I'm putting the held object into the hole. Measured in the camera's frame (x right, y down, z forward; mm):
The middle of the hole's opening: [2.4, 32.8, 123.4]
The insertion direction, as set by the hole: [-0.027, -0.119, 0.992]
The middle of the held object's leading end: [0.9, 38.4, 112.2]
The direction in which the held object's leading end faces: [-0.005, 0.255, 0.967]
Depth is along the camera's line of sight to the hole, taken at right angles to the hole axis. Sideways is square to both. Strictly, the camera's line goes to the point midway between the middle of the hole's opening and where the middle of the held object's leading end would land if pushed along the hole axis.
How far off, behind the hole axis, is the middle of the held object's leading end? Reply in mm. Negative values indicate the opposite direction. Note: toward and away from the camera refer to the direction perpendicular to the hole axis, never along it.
3.9
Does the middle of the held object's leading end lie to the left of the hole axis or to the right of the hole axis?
left
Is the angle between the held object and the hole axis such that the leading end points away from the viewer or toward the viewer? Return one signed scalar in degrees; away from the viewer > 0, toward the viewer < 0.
22
